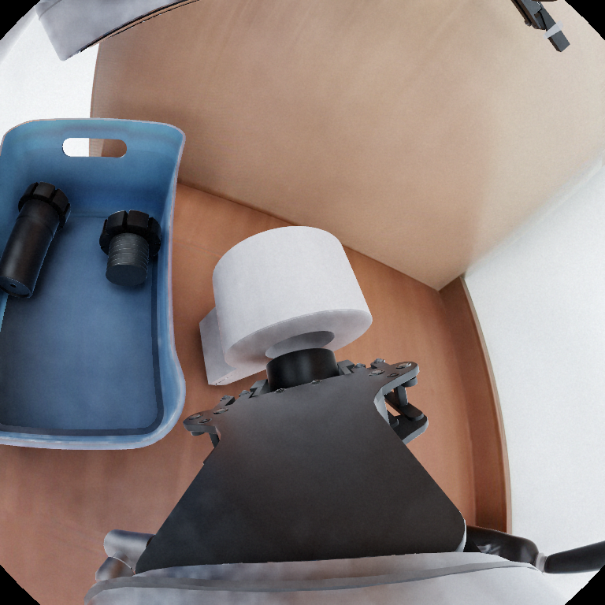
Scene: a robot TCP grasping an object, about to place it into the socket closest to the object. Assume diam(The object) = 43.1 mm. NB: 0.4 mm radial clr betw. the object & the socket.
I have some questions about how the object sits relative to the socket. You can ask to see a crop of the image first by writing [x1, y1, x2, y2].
[210, 280, 370, 440]
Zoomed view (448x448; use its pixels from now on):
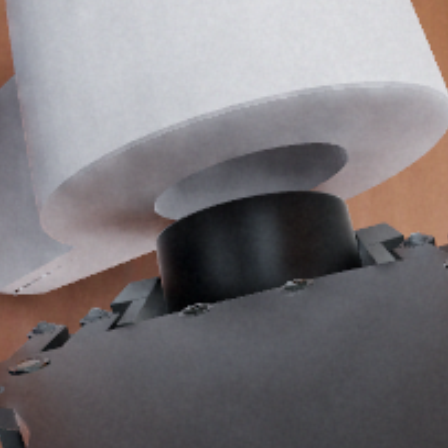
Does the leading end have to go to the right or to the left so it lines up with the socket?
right
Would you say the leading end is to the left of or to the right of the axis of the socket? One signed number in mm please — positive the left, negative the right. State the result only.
+2.8
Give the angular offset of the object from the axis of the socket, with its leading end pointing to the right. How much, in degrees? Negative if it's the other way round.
+4
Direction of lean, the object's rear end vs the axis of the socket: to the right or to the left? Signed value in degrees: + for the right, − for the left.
-4
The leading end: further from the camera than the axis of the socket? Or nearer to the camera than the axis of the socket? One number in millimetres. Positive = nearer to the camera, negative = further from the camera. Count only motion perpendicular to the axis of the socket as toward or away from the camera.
-5.0
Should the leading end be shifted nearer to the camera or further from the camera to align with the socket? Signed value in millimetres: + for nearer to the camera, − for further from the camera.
+5.0
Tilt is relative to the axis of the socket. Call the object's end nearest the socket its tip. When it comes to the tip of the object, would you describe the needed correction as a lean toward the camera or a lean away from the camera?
Toward
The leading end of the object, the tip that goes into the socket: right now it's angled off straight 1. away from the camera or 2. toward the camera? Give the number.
1
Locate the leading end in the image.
(251, 226)
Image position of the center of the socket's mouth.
(252, 185)
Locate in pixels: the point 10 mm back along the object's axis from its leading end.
(260, 269)
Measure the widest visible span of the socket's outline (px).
201 px
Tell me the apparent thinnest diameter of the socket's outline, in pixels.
56 px
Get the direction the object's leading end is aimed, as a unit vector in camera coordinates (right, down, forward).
[-0.20, -0.85, 0.48]
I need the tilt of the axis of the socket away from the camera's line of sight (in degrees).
74°
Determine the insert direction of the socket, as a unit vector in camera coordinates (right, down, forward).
[-0.27, -0.87, 0.42]
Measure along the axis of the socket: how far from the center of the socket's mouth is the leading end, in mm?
7.8 mm
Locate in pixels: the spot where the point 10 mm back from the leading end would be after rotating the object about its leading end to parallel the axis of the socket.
(263, 269)
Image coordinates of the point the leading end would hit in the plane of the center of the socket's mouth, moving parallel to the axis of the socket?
(242, 194)
